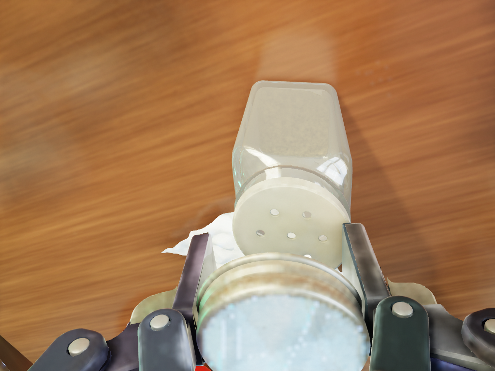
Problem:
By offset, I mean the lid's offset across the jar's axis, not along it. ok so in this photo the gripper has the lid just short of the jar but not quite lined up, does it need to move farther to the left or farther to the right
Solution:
farther to the right

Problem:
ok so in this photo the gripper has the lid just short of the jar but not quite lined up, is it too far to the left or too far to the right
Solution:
too far to the left

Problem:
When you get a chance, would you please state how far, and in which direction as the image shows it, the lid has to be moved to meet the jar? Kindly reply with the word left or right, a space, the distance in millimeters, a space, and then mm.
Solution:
right 2.1 mm

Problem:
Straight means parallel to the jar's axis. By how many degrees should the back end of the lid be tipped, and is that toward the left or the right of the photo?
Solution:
5°, toward the left.

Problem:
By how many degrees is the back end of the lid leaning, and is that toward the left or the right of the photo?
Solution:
5°, toward the right.
